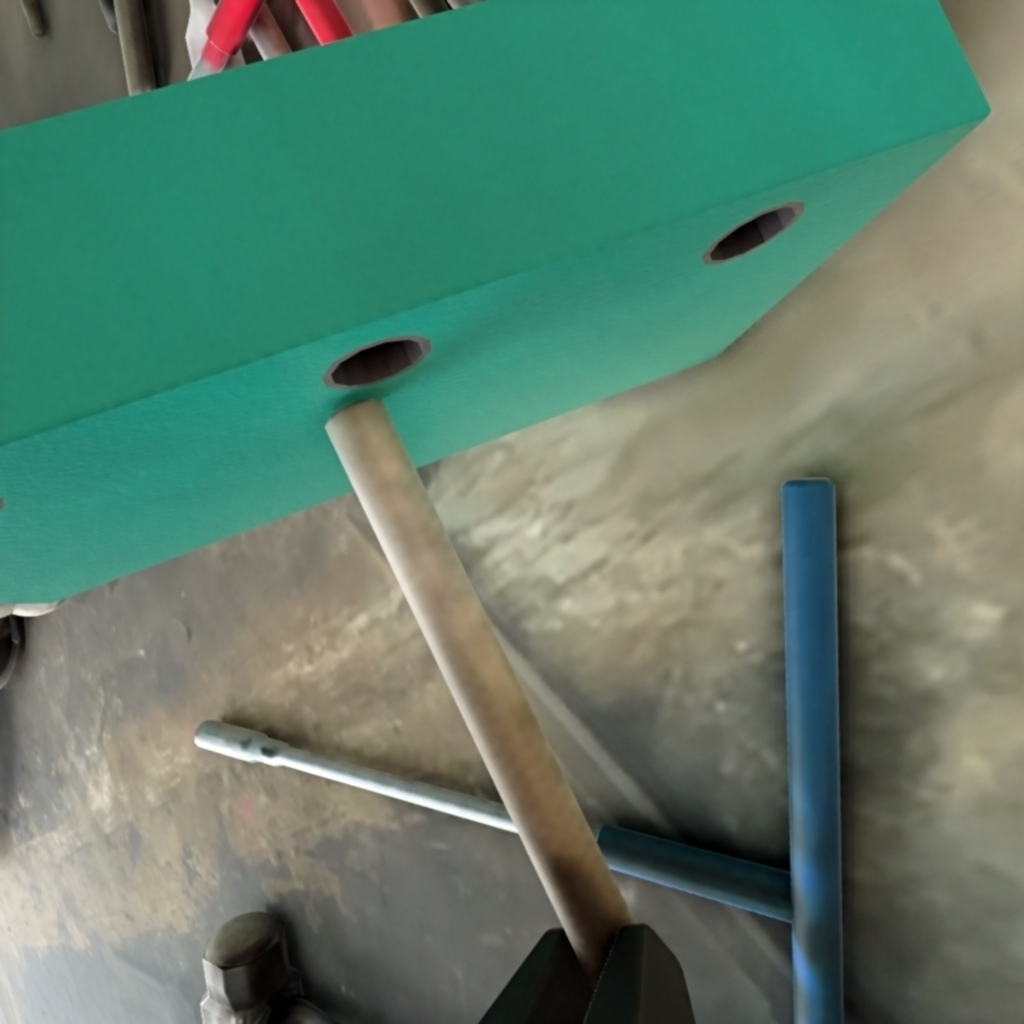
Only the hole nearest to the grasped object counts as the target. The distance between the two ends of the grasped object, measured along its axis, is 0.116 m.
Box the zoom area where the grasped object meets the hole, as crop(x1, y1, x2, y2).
crop(130, 260, 520, 650)
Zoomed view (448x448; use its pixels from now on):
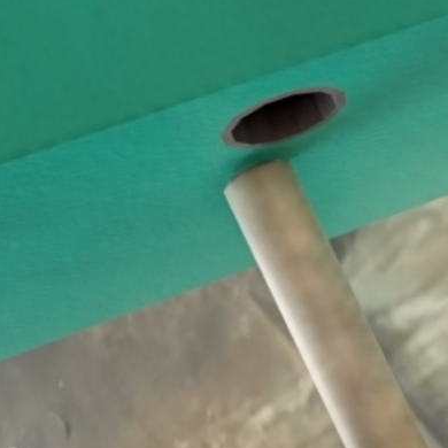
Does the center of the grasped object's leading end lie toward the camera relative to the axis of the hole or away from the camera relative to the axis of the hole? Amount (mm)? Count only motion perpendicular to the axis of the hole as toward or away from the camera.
12.8 mm away
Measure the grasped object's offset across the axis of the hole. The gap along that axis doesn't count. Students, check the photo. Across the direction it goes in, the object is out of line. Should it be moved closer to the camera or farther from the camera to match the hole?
Closer
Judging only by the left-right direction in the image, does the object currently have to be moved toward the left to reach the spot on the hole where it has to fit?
No
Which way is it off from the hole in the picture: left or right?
Left
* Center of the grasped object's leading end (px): (254, 171)
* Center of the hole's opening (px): (284, 119)
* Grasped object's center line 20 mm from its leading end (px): (317, 302)
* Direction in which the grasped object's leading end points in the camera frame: [-0.44, -0.89, 0.07]
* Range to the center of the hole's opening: 10.0 cm
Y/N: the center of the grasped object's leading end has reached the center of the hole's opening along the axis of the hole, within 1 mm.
Yes
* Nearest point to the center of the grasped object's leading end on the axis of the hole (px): (287, 126)
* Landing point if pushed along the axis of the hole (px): (252, 165)
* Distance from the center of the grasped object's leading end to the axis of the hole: 14.2 mm
